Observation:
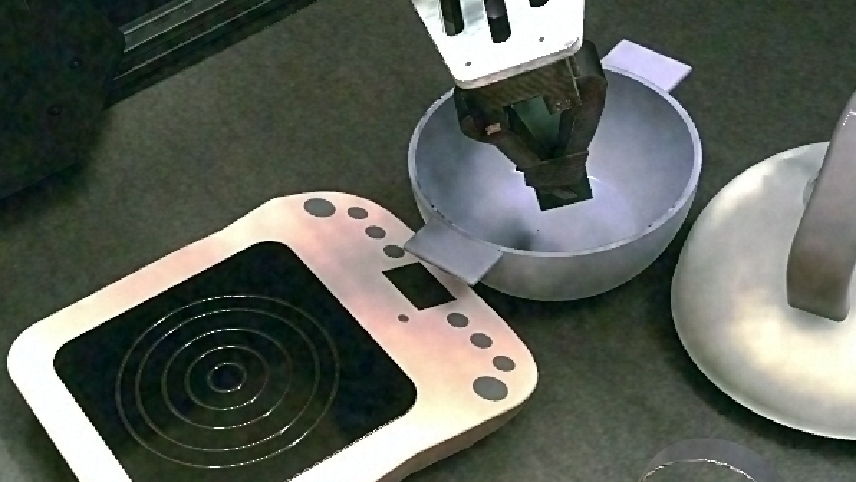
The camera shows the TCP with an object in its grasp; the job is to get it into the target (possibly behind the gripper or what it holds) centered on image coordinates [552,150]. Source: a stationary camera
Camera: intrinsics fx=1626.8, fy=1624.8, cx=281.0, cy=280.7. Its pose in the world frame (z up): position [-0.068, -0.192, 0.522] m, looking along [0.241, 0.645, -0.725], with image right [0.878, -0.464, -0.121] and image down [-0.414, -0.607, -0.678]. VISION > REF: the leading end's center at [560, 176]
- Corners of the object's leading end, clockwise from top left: [527, 153], [578, 140], [594, 200], [541, 213]
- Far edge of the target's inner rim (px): [553, 61]
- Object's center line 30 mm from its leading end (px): [546, 124]
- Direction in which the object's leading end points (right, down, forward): [0.31, 0.64, 0.70]
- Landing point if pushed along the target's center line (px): [560, 181]
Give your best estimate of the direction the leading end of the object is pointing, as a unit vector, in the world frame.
[0.17, -0.08, -0.98]
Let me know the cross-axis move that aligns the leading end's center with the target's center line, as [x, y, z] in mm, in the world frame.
[7.9, 16.9, 0.0]
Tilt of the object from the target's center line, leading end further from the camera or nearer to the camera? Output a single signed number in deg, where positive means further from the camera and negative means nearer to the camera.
1.7
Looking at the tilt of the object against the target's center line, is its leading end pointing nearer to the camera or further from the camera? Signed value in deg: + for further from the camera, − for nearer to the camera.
1.7
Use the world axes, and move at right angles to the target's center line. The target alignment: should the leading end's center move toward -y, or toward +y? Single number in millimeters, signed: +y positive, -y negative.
16.9
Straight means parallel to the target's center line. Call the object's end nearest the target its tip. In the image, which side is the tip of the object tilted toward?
Right
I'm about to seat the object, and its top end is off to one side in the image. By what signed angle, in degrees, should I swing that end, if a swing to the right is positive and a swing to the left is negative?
10.7°
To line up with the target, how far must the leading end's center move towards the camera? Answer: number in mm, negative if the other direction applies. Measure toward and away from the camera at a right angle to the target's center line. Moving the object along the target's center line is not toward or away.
-18.5
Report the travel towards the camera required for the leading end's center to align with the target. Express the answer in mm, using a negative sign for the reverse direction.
-18.5
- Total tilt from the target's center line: 10.9°
